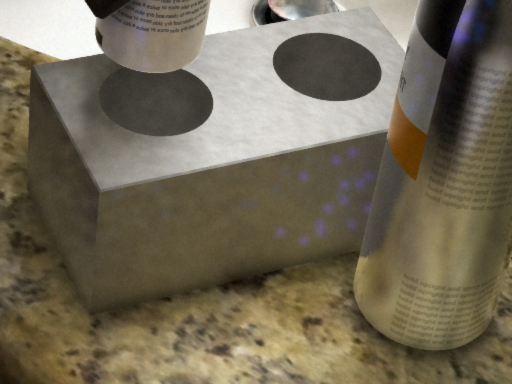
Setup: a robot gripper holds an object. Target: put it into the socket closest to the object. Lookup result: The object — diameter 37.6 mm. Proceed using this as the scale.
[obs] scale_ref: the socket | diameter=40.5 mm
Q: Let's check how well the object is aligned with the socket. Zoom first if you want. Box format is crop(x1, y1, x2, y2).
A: crop(0, 0, 260, 260)
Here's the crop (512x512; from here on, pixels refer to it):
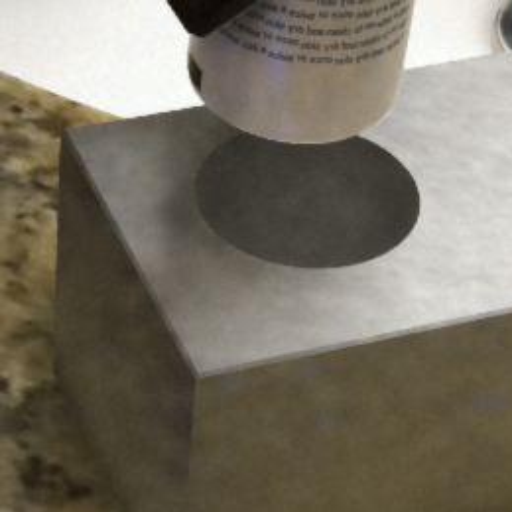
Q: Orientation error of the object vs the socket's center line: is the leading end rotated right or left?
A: left
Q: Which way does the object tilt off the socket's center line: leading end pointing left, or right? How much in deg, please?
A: left, 2°
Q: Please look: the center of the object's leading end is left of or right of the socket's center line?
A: left
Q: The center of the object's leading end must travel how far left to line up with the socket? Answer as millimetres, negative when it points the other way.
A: -4.7
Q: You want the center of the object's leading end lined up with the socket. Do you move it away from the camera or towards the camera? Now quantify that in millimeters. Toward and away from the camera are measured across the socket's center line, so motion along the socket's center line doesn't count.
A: towards, 4.3 mm
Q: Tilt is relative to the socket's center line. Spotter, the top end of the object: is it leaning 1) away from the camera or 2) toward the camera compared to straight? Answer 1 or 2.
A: 1
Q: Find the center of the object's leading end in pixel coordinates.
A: (291, 88)
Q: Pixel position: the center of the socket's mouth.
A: (307, 194)
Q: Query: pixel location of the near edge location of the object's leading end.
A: (285, 148)
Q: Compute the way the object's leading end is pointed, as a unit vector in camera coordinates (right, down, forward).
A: [-0.16, 0.75, 0.64]
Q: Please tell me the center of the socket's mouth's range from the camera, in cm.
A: 57.2 cm
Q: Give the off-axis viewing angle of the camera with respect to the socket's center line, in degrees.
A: 51°
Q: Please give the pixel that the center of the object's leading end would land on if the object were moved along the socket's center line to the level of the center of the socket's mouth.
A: (282, 177)
